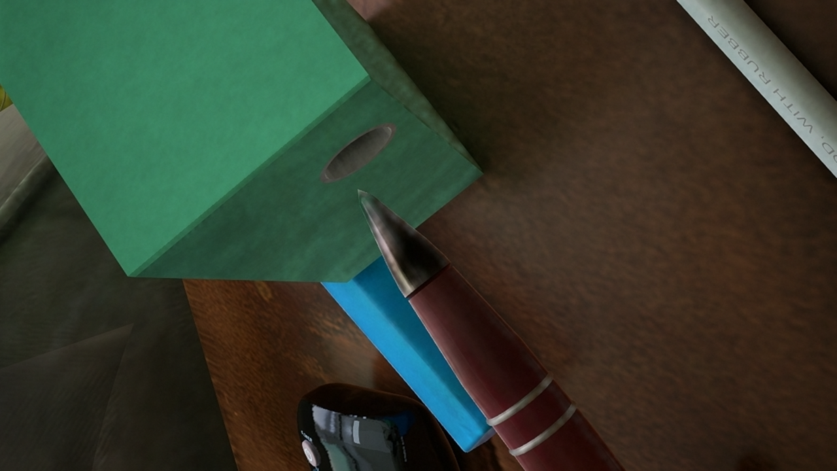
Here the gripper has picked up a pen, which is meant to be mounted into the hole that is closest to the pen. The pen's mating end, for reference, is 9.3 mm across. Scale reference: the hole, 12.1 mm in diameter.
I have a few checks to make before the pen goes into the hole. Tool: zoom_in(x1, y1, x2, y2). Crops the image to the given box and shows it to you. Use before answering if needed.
zoom_in(200, 50, 510, 360)
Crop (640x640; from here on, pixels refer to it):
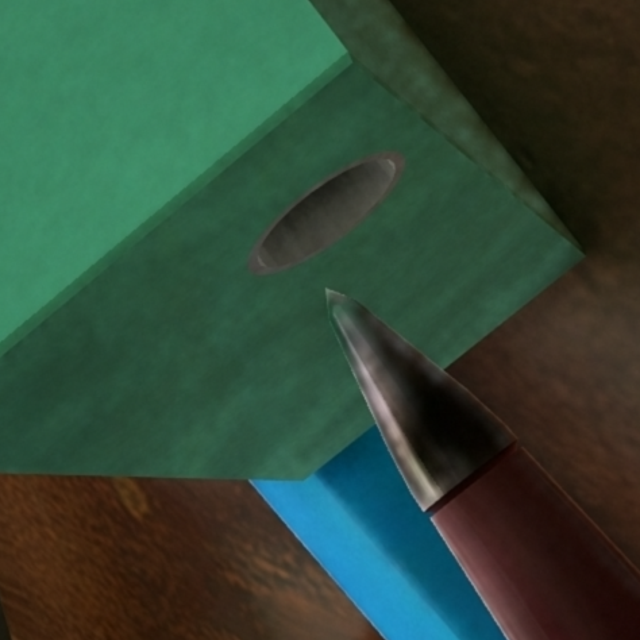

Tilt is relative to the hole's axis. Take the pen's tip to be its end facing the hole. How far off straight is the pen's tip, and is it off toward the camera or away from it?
7°, toward the camera

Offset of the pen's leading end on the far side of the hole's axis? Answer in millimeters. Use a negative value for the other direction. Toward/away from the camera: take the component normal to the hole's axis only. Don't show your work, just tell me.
-4.7

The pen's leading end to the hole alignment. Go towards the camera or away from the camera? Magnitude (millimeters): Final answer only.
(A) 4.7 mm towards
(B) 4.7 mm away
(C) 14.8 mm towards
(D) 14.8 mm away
B

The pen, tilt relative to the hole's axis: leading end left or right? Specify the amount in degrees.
Left, 1 deg
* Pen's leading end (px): x=325, y=287
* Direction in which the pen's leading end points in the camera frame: [-0.61, -0.79, 0.07]
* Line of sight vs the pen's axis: 81 deg
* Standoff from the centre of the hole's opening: 5.7 mm
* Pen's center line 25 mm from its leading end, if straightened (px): x=541, y=579
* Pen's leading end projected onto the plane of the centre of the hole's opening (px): x=278, y=224
